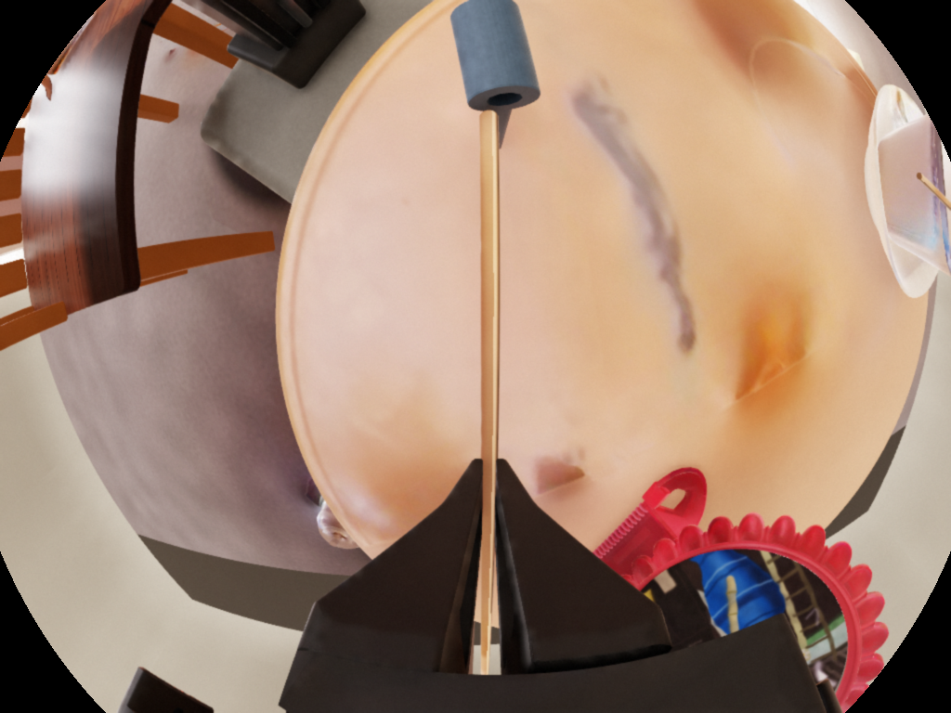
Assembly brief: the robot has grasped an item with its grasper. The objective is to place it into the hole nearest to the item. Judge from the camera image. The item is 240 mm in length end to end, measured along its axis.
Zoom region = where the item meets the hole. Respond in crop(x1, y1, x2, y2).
crop(440, 70, 570, 200)
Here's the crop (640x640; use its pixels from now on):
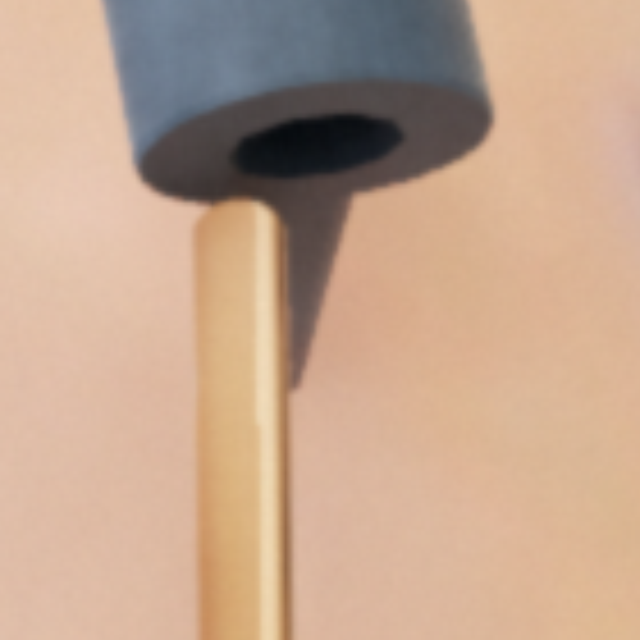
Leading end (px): [239, 216]
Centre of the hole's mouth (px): [315, 147]
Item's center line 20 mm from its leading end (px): [243, 501]
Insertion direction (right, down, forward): [-0.17, -0.93, -0.34]
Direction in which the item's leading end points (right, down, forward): [0.00, -0.99, -0.17]
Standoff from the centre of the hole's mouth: 1.8 mm
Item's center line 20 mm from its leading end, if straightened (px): [294, 512]
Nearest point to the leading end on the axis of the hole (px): [321, 173]
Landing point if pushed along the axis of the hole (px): [234, 190]

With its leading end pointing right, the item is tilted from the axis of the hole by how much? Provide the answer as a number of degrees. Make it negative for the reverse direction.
+8

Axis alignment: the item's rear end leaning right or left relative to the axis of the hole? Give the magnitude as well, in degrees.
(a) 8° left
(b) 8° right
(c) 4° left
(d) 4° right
a

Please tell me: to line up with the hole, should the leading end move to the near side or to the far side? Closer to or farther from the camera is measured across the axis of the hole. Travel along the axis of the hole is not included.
Near side

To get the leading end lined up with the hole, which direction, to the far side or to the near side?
Near side

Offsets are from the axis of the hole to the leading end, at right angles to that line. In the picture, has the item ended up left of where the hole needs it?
Yes

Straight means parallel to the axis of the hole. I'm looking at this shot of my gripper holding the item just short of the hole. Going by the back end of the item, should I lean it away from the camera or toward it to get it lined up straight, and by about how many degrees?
Away from the camera, 11°

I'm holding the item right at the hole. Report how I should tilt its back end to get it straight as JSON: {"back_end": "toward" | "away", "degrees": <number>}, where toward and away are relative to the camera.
{"back_end": "away", "degrees": 11}
